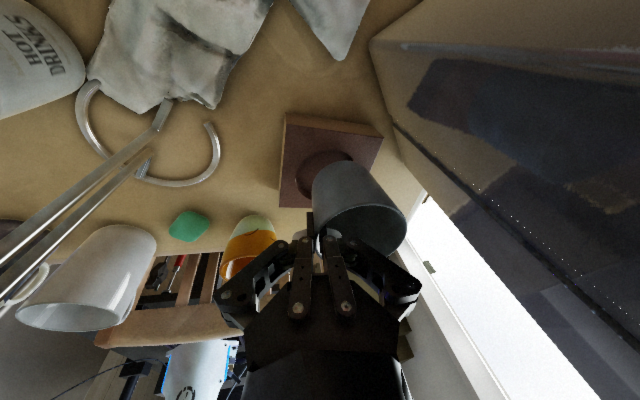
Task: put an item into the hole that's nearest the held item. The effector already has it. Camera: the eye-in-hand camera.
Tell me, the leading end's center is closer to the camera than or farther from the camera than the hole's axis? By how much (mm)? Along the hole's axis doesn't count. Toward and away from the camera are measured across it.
Farther, 7.3 mm

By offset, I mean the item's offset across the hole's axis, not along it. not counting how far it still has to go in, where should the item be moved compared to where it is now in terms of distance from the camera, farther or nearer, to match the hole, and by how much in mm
nearer, 7.3 mm

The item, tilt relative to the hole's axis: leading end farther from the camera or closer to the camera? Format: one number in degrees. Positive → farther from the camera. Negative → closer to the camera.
5

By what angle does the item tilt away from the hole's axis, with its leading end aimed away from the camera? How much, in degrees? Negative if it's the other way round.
5

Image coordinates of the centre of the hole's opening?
(326, 178)

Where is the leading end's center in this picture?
(341, 187)

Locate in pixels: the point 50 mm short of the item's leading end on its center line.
(350, 213)

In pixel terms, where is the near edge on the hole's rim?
(316, 151)

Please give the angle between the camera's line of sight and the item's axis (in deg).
36°

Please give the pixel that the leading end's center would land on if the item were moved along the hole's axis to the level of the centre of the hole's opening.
(337, 178)
